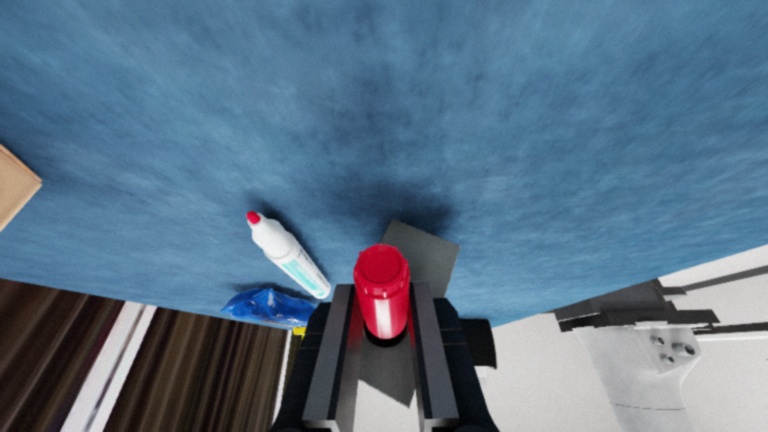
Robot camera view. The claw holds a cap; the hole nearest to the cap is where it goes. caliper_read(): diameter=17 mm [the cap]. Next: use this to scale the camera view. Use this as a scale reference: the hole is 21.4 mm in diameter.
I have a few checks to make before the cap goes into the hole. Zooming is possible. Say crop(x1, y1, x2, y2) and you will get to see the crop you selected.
crop(330, 250, 460, 380)
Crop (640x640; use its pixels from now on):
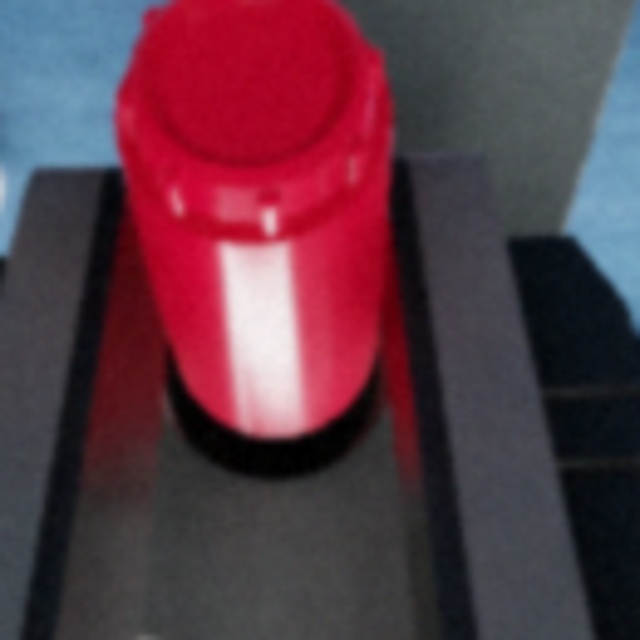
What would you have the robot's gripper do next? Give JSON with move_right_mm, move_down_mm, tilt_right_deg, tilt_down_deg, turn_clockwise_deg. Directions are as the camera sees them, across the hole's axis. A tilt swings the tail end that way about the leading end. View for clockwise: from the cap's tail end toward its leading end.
{"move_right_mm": -0.1, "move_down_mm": 0.4, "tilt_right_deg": 3, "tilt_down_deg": 10, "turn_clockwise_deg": 0}
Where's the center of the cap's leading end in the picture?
(275, 327)
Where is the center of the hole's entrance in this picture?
(274, 336)
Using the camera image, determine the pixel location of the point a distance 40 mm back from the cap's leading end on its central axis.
(252, 98)
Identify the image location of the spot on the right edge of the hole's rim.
(400, 336)
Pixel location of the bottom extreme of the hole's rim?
(274, 480)
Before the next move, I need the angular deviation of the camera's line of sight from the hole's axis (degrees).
7°
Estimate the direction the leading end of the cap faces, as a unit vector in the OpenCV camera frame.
[0.04, 0.65, 0.76]
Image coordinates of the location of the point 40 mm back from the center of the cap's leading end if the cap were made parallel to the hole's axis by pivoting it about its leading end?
(287, 226)
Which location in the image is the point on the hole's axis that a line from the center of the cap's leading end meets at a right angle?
(274, 332)
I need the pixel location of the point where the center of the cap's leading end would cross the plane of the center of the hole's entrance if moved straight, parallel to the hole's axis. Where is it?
(274, 331)
